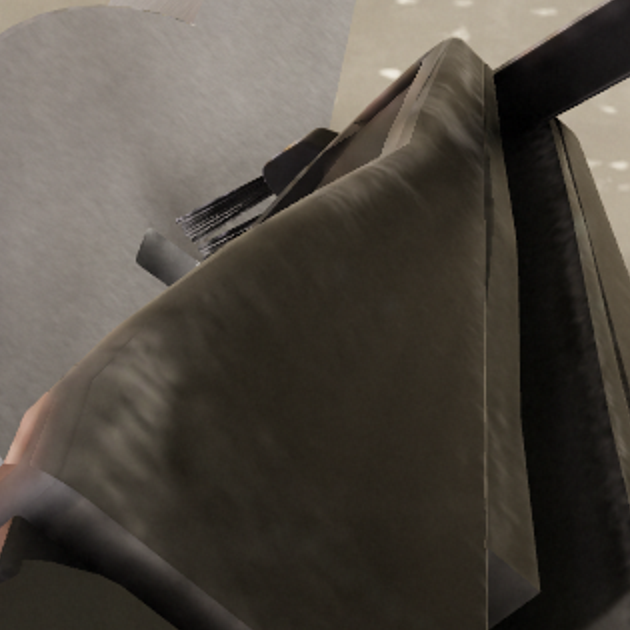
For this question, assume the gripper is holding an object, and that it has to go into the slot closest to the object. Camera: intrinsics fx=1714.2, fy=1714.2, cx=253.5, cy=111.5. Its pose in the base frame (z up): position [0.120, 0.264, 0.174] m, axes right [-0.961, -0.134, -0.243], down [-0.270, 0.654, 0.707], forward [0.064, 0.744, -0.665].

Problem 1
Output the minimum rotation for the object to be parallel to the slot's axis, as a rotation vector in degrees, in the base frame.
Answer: [0, 0, 0]

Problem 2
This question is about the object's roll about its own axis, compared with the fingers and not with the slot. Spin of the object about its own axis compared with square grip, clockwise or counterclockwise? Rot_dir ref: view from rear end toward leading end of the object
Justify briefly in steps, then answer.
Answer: Across its leading end, its midline runs from x=177, y=218 to x=255, y=325
Square in the fingers, that would run from x=168, y=230 to x=263, y=313
So it's rolled about 17° clockwise
So: clockwise

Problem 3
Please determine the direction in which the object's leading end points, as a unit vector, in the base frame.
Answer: [0.52, 0.85, 0.00]

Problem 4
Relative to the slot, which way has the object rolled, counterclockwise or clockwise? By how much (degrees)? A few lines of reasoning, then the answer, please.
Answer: Across its leading end, its midline runs from x=177, y=218 to x=255, y=325
Matched to the slot, that would run from x=166, y=236 to x=266, y=306
So it's rolled about 24° clockwise
So: 24° clockwise

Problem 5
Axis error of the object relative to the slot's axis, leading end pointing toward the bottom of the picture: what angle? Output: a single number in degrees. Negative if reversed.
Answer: 0

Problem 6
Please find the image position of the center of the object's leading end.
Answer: x=216, y=272

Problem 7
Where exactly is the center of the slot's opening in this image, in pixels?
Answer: x=195, y=282

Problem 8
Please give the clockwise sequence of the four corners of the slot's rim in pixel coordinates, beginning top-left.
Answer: x=147, y=225, x=253, y=300, x=242, y=338, x=134, y=262

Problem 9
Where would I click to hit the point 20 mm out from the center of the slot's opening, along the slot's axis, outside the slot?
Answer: x=338, y=198

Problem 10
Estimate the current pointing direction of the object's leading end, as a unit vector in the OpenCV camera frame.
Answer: [-0.61, 0.41, 0.67]

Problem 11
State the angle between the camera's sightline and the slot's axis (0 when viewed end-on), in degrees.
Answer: 43
